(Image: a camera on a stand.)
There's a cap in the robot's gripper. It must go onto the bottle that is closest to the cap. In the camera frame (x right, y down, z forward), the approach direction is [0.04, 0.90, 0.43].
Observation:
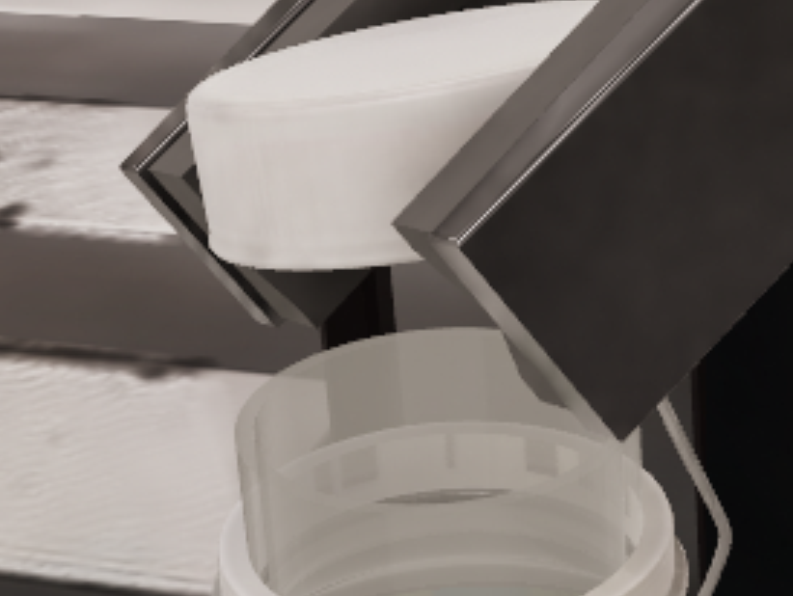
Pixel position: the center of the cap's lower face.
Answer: (453, 199)
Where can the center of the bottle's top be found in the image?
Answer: (437, 414)
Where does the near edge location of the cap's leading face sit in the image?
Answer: (453, 256)
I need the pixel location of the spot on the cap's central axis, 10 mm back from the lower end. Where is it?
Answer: (431, 80)
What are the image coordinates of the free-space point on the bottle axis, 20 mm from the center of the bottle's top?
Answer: (420, 197)
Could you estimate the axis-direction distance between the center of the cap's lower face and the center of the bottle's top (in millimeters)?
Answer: 19.1 mm
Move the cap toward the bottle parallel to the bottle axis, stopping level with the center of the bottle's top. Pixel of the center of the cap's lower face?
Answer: (467, 404)
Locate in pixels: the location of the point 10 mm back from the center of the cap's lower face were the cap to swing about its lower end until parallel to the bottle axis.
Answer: (445, 84)
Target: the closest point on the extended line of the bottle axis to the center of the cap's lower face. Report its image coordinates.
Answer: (421, 207)
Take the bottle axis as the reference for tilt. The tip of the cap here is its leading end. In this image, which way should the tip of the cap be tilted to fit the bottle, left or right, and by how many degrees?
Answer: Left, 6.2 degrees
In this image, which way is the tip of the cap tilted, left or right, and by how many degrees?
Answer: Right, 6.2 degrees
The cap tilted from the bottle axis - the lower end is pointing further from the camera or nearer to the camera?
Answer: Nearer
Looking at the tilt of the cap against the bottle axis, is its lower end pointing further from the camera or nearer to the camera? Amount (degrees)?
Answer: Nearer, 10.0 degrees
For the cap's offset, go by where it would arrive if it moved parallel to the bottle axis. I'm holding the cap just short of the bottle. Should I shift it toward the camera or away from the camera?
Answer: I should shift it toward the camera.
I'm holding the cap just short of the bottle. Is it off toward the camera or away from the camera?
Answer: It's off away from the camera.
